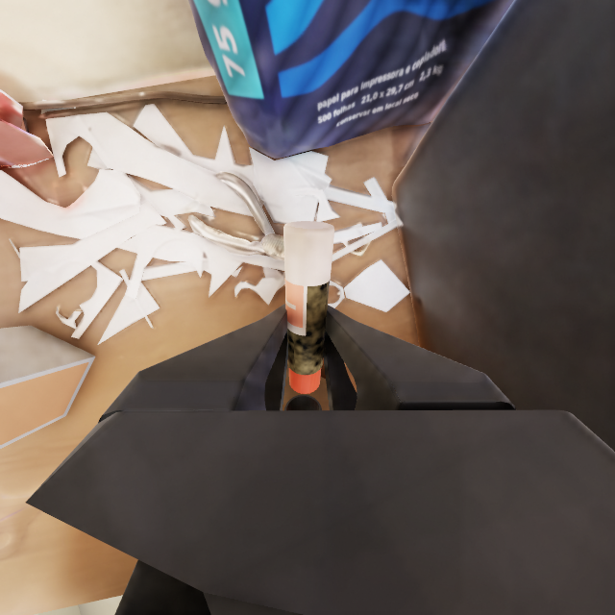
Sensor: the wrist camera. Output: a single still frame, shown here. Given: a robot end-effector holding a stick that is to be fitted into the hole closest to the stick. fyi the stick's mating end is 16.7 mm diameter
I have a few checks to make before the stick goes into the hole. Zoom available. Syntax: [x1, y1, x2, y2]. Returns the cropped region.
[230, 270, 400, 440]
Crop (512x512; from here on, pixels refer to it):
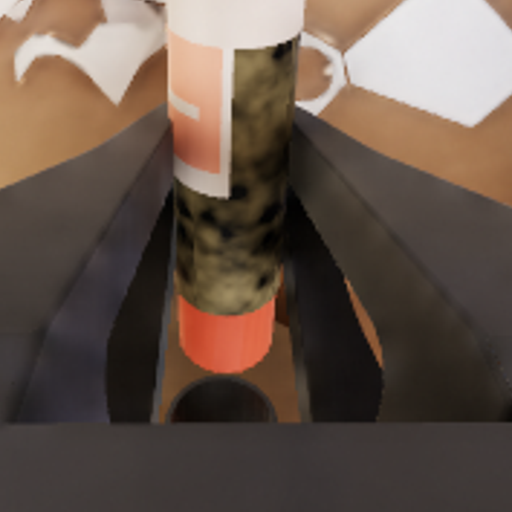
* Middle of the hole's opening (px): x=221, y=423
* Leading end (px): x=225, y=336
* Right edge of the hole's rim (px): x=272, y=425
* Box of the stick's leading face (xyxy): [179, 301, 271, 376]
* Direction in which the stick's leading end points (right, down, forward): [-0.03, 0.86, 0.51]
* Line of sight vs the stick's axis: 40°
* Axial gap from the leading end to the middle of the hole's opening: 22.5 mm
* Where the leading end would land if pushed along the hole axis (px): x=223, y=413

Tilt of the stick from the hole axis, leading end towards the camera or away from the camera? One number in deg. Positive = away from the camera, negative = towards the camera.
0

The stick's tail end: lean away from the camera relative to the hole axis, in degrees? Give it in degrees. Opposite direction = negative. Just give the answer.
0

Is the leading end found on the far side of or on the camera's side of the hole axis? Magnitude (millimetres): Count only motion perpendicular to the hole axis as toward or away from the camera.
Far side, 2.3 mm
